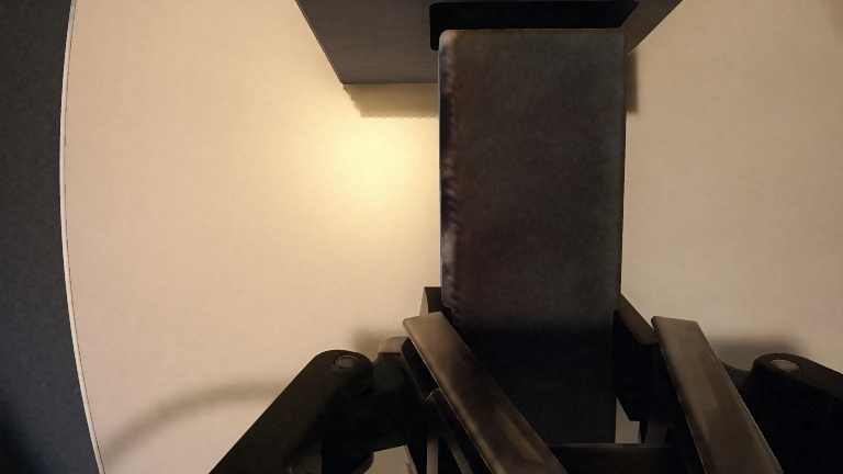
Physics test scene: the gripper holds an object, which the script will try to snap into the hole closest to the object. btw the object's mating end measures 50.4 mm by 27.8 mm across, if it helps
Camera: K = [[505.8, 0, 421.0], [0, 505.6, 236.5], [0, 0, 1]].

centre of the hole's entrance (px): [524, 28]
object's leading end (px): [525, 39]
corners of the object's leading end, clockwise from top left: [440, 27], [630, 24], [596, 49], [438, 52]
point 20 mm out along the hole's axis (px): [525, 98]
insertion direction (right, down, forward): [0.00, -1.00, 0.03]
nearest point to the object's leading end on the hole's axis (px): [524, 36]
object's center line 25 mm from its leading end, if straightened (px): [526, 126]
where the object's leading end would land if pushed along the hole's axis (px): [525, 30]
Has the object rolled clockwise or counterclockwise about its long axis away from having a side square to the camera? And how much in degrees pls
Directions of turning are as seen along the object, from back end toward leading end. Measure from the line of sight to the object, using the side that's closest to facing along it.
10.6° clockwise
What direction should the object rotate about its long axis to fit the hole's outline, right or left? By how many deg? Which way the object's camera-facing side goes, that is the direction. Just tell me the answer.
0.4° left
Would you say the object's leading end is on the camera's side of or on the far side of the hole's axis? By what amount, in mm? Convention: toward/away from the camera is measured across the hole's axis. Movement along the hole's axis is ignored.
2.0 mm to the far side
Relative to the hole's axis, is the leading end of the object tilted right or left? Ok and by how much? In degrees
1.2° right
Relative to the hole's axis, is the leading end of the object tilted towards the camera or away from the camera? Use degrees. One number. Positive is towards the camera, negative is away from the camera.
8.4
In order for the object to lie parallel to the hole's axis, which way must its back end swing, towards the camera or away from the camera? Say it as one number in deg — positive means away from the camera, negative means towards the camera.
-8.4
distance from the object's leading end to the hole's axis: 2.0 mm
